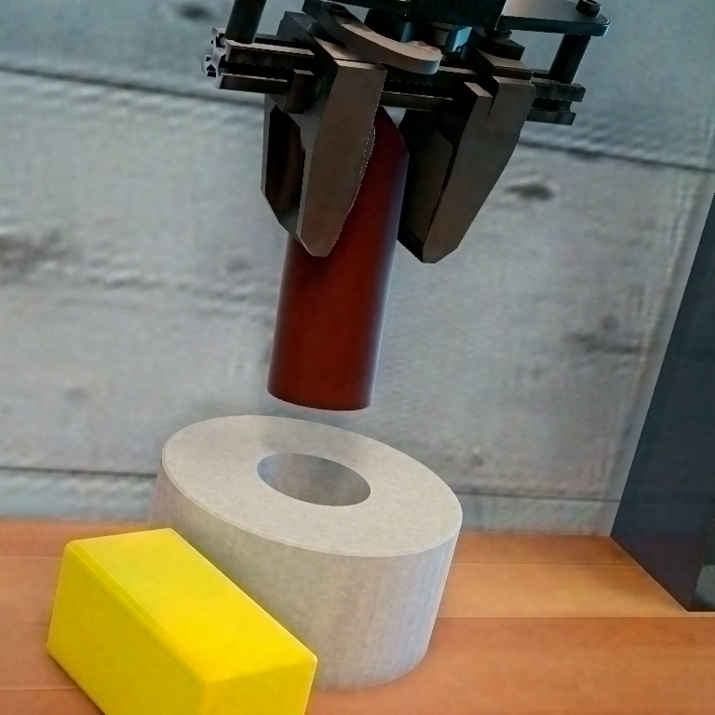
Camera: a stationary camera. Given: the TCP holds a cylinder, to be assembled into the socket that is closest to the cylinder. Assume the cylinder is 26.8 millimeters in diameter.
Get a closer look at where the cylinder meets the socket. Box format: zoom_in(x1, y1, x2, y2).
zoom_in(100, 210, 480, 590)
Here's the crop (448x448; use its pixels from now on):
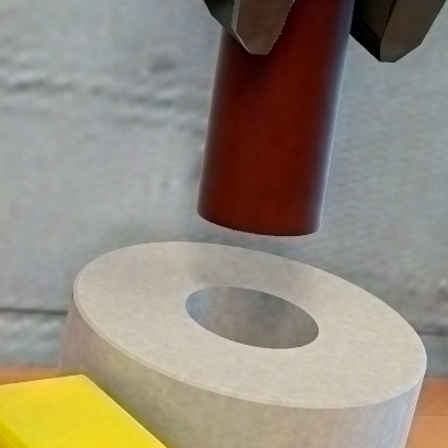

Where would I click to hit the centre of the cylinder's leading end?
[257, 219]

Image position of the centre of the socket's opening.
[252, 316]

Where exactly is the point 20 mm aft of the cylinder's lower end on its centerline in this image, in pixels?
[270, 128]

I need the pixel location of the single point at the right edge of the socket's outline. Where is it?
[318, 332]

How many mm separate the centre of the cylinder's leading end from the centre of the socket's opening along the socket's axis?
19.6 mm

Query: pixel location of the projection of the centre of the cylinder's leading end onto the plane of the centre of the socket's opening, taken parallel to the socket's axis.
[238, 302]

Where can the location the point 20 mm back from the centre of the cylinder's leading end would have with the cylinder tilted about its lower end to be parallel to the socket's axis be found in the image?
[278, 133]

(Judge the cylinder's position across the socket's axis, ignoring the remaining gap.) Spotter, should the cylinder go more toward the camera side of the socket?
Yes

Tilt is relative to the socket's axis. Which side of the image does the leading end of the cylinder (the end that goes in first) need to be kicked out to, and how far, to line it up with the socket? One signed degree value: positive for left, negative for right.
4.9°

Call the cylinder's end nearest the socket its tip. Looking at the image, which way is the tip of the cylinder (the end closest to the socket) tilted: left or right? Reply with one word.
right

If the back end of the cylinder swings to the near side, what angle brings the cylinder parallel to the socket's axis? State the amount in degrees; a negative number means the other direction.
6.8
